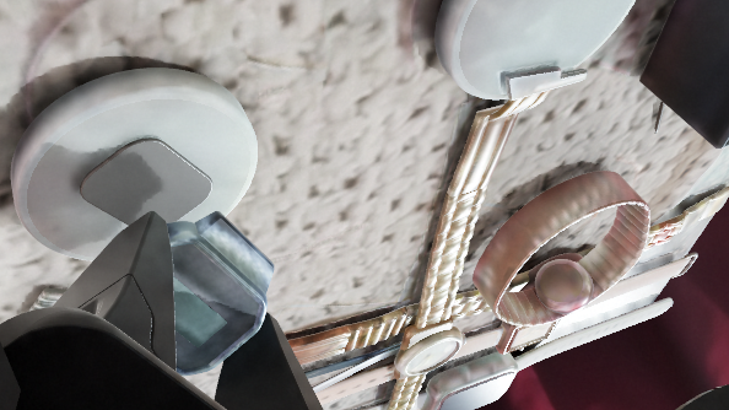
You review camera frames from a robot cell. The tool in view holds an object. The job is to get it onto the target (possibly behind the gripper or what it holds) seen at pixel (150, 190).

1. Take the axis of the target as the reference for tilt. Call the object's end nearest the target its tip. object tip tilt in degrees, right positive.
2
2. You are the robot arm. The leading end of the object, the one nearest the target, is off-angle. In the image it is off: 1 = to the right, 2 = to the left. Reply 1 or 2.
1
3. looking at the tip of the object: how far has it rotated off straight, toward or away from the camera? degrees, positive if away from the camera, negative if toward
+22°
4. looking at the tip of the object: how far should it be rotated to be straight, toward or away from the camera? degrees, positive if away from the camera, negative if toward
-22°
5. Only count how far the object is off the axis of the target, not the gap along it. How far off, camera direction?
12 mm too far from the camera.
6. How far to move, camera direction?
12 mm toward the camera.
